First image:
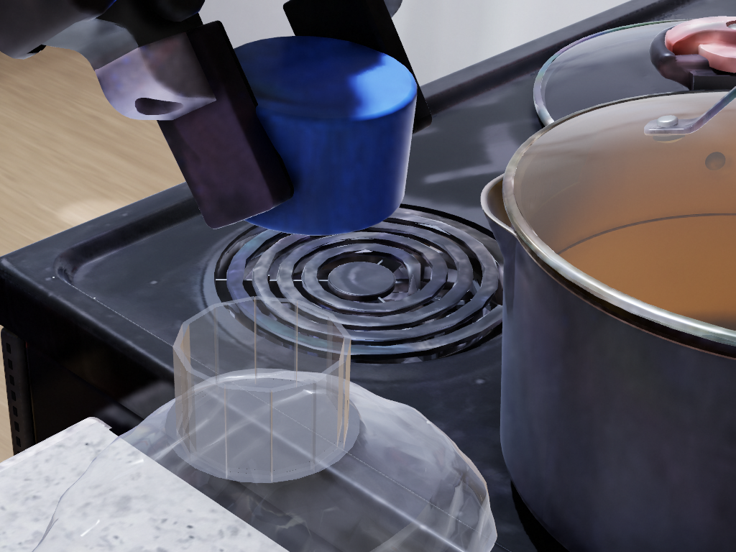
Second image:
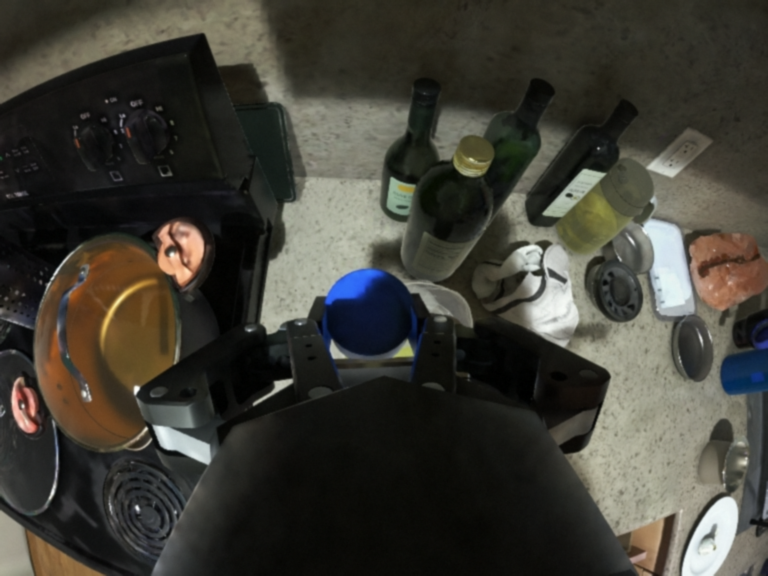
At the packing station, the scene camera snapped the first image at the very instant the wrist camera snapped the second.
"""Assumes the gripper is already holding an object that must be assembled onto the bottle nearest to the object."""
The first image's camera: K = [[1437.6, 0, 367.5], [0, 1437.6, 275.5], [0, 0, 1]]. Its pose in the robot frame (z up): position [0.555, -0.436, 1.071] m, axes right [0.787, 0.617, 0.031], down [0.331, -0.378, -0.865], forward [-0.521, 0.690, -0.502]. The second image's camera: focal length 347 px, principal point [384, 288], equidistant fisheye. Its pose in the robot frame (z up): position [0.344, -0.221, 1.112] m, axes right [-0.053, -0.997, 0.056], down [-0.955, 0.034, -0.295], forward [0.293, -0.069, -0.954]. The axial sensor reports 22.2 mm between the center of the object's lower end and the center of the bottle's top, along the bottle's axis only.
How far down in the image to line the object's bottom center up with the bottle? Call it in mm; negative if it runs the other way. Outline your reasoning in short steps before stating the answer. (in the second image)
Bottom at [369, 325], bottle at [410, 313]
Gap along the axis ≈ 22.2 mm
Pushed straight on, it lands at [369, 332]
Its miss has a component of 19.4 px down in the image
Scale that way ≈ 1.65 px/mm
Offset = 19.4 / 1.65 = 11.8 mm
Final answer: -11.8

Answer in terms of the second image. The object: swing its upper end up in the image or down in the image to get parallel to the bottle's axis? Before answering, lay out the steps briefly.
Bottom at [369, 325]
20 mm back along its center line: [369, 313]
If it were straight, that would be at [370, 316]
The difference has a component of 2.9 px up in the image
At about 2.08 px/mm, that's 2.9 / 2.08 = 1.4 mm
Its upper end leans asin(1.4 / 20) = 4° that way, so its bottom points down in the image
Final answer: Down

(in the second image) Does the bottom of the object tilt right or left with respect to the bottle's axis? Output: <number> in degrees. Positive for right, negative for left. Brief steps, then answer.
Bottom at [369, 325]
20 mm back along its center line: [369, 313]
If it were straight, that would be at [370, 316]
The difference has a component of 0.5 px left
At about 2.13 px/mm, that's 0.5 / 2.13 = 0.2 mm
Its upper end leans asin(0.2 / 20) = 1° that way, so its bottom points right
Final answer: 1
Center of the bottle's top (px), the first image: [262, 341]
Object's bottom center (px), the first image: [305, 187]
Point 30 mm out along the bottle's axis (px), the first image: [262, 211]
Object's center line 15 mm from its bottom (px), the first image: [310, 124]
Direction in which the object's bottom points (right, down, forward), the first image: [-0.09, 0.84, 0.53]
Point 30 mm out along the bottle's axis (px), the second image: [418, 300]
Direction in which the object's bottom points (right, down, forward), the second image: [-0.04, 0.36, 0.93]
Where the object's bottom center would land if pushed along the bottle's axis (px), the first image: [304, 277]

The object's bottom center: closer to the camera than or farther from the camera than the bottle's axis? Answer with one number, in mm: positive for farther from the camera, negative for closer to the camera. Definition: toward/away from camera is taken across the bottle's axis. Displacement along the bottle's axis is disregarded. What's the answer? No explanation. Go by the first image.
26.2

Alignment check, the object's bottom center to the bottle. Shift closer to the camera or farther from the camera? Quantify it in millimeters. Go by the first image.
26.2 mm closer

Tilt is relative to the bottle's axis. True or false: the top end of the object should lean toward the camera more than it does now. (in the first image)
False

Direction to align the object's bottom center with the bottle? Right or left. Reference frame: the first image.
Left

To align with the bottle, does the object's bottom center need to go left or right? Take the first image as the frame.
Left
